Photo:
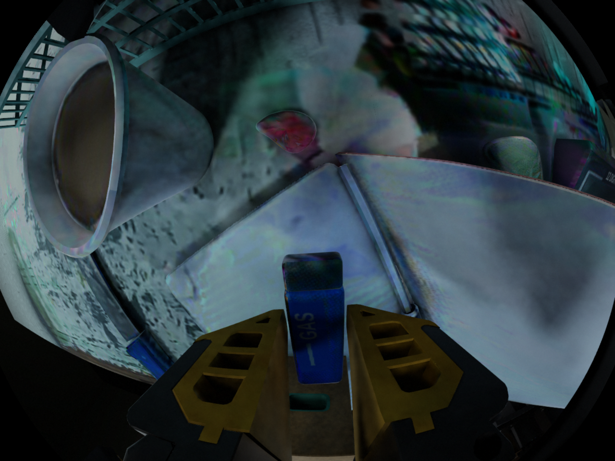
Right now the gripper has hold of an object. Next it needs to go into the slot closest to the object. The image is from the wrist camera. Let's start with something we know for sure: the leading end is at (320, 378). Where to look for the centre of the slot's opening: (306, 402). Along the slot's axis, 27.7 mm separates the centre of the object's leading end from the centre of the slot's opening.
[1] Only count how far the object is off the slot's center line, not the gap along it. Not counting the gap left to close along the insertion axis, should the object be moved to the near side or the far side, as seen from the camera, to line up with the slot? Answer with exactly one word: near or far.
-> far
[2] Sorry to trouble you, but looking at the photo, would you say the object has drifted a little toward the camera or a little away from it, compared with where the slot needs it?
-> toward
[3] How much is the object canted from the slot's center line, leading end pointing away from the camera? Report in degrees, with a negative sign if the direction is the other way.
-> 0
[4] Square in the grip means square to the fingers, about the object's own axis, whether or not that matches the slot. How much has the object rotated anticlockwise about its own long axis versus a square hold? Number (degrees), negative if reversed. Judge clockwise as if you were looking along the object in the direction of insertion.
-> 0
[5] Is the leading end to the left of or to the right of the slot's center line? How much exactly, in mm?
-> 7.8 mm right
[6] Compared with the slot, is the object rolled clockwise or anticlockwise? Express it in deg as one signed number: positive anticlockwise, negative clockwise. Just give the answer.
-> 2
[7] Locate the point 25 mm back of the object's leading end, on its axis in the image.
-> (317, 344)
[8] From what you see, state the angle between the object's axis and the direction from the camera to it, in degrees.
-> 36
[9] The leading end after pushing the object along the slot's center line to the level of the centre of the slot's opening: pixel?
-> (320, 404)
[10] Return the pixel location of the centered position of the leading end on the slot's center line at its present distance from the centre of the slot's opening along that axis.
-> (304, 375)
